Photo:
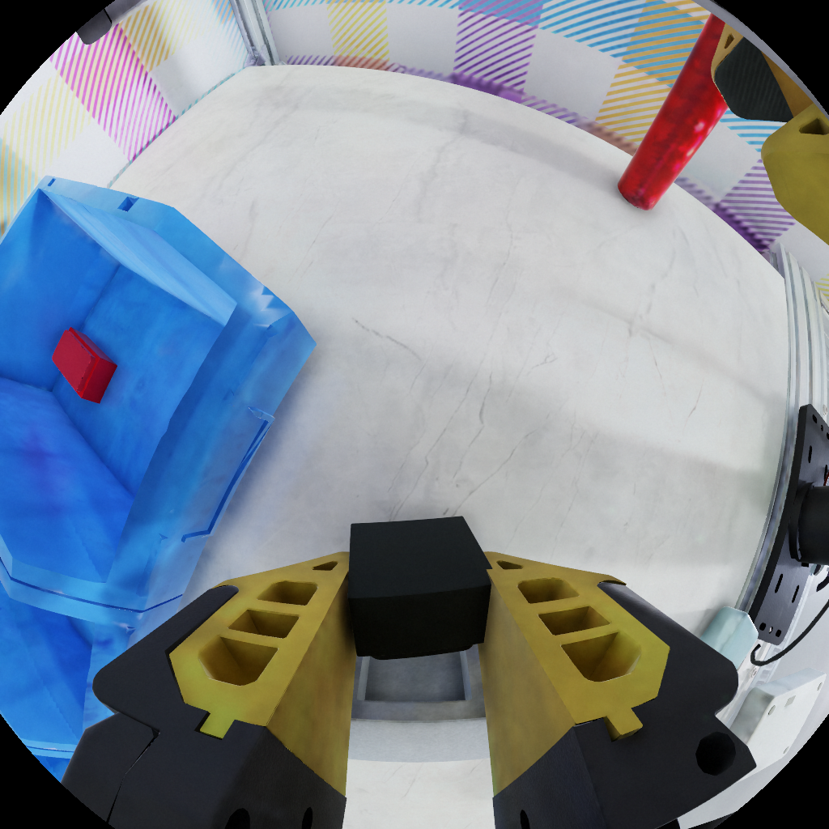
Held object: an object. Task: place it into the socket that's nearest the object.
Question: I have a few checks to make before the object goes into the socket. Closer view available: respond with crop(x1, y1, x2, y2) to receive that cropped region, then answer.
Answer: crop(260, 450, 540, 730)
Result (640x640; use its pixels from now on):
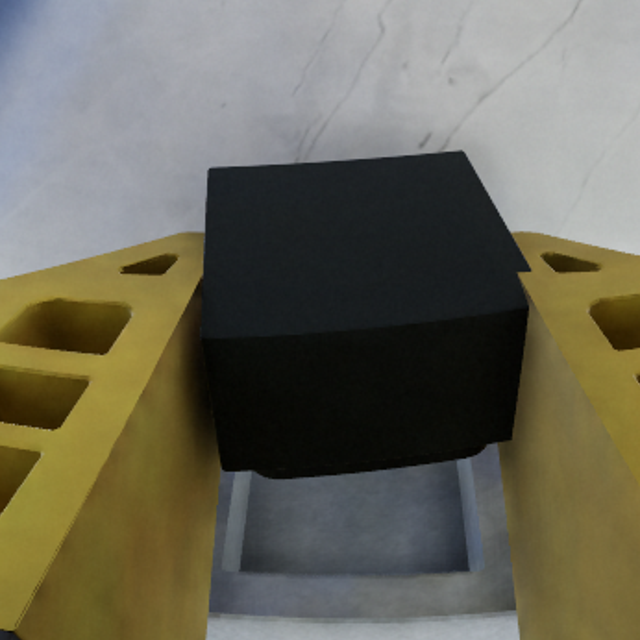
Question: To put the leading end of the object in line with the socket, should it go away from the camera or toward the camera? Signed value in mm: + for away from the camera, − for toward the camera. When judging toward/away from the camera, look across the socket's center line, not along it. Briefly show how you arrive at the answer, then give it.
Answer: Leading end at (357, 391), socket at (353, 478)
Gap along the axis ≈ 21.5 mm
Pushed straight in, it lands at (358, 488)
Its miss has a component of 10.5 px toward the camera
Scale that way ≈ 5.55 px/mm
Offset = 10.5 / 5.55 = 1.9 mm
Final answer: 1.9
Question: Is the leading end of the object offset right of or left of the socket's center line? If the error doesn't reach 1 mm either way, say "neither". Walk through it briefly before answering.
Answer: Leading end at (357, 391), socket at (353, 478)
Gap along the axis ≈ 21.5 mm
Pushed straight in, it lands at (358, 488)
Its miss has a component of 4.9 px right
Scale that way ≈ 7.35 px/mm
Offset = 4.9 / 7.35 = 0.7 mm
Final answer: neither
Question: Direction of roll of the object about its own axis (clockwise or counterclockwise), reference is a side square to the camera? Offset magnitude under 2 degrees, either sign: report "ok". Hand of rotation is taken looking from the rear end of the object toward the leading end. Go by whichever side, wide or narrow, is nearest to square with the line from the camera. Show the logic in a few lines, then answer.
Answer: Across its leading end, its midline runs from (245, 400) to (465, 378)
Square to the camera, that would run from (246, 389) to (468, 388)
So it's rolled about 8° counterclockwise
Final answer: Counterclockwise
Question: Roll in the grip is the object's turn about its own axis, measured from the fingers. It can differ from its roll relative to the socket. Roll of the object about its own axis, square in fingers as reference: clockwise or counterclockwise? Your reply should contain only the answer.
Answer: Counterclockwise
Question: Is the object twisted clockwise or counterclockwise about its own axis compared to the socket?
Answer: Counterclockwise
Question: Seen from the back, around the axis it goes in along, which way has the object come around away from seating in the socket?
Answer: Counterclockwise
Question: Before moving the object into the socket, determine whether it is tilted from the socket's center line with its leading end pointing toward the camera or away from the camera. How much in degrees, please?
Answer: Toward, 3 degrees
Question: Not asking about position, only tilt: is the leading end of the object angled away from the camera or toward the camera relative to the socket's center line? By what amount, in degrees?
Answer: Toward, 3 degrees
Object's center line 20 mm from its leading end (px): (356, 263)
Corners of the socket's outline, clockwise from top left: (246, 392), (461, 392), (485, 570), (220, 570)
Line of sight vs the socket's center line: 35 degrees
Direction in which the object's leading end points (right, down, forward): [0.01, 0.98, 0.20]
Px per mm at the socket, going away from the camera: 5.5
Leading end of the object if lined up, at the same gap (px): (351, 380)
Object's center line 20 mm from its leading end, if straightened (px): (355, 269)
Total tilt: 3 degrees
